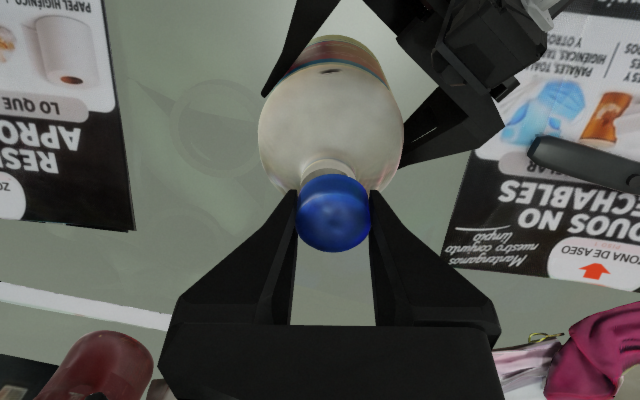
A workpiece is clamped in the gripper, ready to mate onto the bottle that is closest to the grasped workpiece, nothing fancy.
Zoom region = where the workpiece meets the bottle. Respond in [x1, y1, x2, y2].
[270, 120, 400, 250]
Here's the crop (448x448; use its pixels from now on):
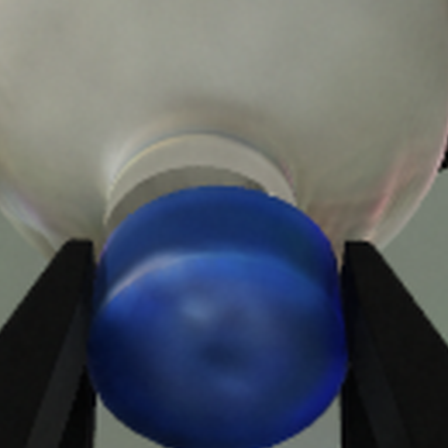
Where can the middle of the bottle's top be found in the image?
[199, 257]
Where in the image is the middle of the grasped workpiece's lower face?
[217, 285]
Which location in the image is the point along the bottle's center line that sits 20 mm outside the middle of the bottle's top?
[195, 345]
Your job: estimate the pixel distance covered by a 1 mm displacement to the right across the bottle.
8.3
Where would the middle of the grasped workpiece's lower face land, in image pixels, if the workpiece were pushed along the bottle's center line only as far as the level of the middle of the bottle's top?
[218, 256]
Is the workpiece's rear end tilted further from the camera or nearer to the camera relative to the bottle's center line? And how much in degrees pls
further, 9°
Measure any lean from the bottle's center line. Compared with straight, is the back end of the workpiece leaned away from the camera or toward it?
Away from the camera
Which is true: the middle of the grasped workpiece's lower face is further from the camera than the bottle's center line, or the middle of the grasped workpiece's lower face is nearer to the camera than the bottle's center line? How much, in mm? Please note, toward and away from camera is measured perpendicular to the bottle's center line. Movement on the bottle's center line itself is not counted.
nearer, 0.2 mm
